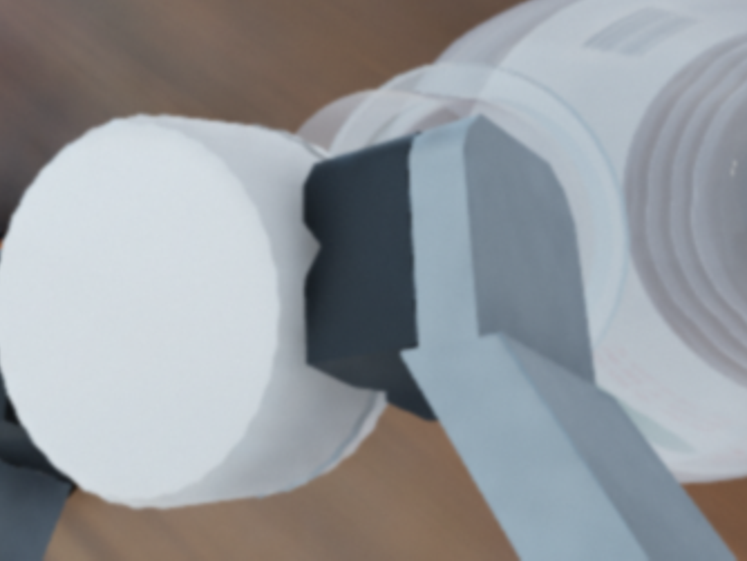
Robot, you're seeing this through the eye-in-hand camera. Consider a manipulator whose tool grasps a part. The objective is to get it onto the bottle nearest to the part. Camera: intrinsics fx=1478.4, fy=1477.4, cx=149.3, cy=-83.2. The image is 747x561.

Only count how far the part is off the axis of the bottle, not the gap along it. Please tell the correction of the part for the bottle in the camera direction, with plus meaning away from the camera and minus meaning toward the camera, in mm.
-9.3 mm
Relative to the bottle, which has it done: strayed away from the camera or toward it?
away
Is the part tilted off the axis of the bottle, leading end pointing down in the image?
yes
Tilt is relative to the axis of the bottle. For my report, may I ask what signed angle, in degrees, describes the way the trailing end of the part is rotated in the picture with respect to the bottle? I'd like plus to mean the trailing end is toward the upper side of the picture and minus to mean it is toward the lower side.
+3°
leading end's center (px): [252, 305]
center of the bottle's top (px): [455, 230]
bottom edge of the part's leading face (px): [264, 492]
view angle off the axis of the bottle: 26°
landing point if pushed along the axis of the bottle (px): [378, 290]
